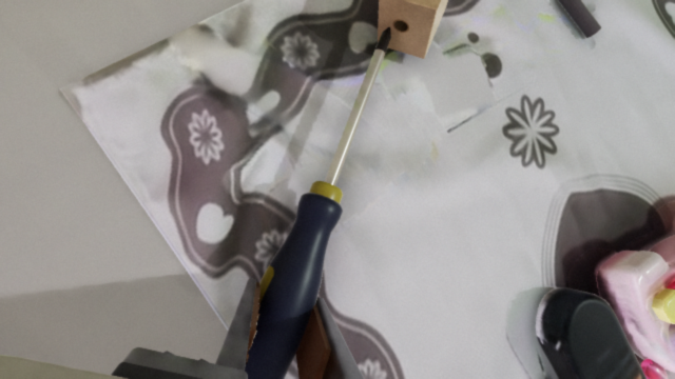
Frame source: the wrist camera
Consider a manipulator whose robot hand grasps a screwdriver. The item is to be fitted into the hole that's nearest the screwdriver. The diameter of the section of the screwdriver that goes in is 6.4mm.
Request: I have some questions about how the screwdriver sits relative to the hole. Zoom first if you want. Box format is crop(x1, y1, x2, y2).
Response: crop(350, 0, 460, 110)
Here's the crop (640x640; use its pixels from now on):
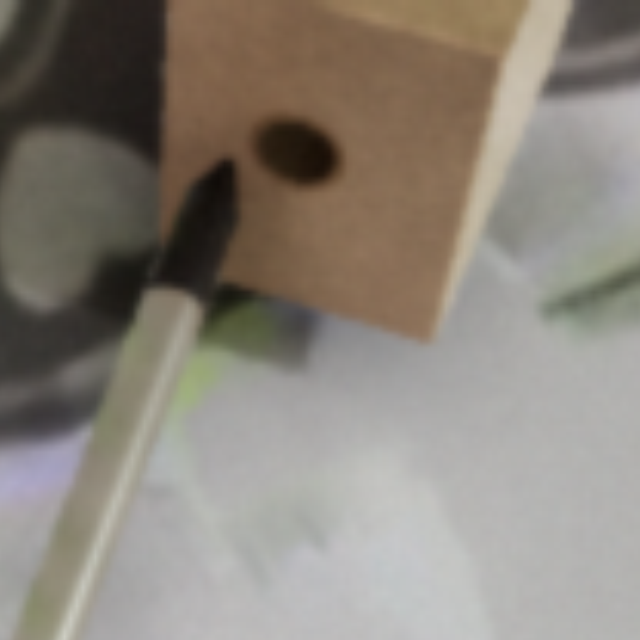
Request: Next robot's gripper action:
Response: Tilt the screwdriver's back end 3° to the left, pivoting on its leading end. Move the screwdriver 5.7 mm to the right and 2.9 mm toward the viewer. Then push it straight in.
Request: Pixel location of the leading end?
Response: (228, 163)
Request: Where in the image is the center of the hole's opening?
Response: (297, 152)
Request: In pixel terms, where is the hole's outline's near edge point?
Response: (309, 125)
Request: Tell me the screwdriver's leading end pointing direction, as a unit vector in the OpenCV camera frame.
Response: [0.35, -0.92, 0.19]
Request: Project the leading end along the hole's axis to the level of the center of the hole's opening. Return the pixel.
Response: (236, 146)
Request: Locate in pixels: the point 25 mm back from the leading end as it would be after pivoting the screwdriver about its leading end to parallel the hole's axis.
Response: (132, 376)
